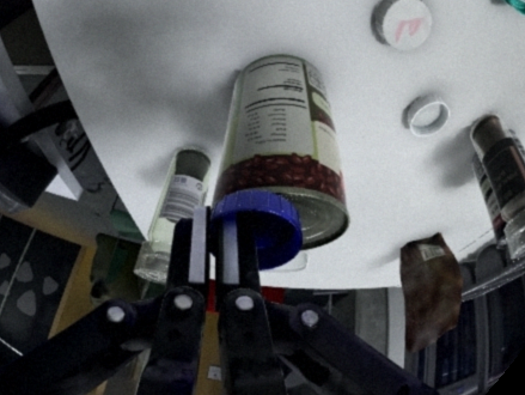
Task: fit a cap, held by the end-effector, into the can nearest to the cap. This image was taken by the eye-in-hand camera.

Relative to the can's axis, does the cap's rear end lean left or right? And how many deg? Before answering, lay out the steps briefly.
Leading end at (254, 222)
10 mm back along its center line: (253, 240)
If it were straight, that would be at (252, 244)
The difference has a component of 0.6 px right
At about 2.45 px/mm, that's 0.6 / 2.45 = 0.2 mm
Its rear end leans asin(0.2 / 10) = 1° that way, so its leading end points left
=> Right, 1°
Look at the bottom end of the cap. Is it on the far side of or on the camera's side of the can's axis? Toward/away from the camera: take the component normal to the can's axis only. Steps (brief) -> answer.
Leading end at (254, 222), can at (277, 229)
Gap along the axis ≈ 8.3 mm
Pushed straight in, it lands at (256, 206)
Its miss has a component of 22.0 px towards the camera
Scale that way ≈ 0.88 px/mm
Offset = 22.0 / 0.88 = 25.0 mm
=> Camera's side
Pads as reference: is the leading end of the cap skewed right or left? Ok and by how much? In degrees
Can't tell exactly from this view: probably between 1° left and 31° right. I'd look again from closer, or from another side.
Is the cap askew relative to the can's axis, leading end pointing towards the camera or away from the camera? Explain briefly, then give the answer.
If it were straight, the cap would be seen about 66° from end-on
It's seen about 46° from end-on
Its rear end leans 66 - 46 = 20° towards the camera, so its leading end points away from the camera
=> Away
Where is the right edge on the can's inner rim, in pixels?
(345, 230)
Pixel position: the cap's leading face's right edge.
(300, 224)
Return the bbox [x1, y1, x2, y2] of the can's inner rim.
[208, 193, 347, 251]
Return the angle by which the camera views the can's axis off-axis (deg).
67°
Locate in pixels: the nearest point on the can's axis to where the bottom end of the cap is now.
(276, 244)
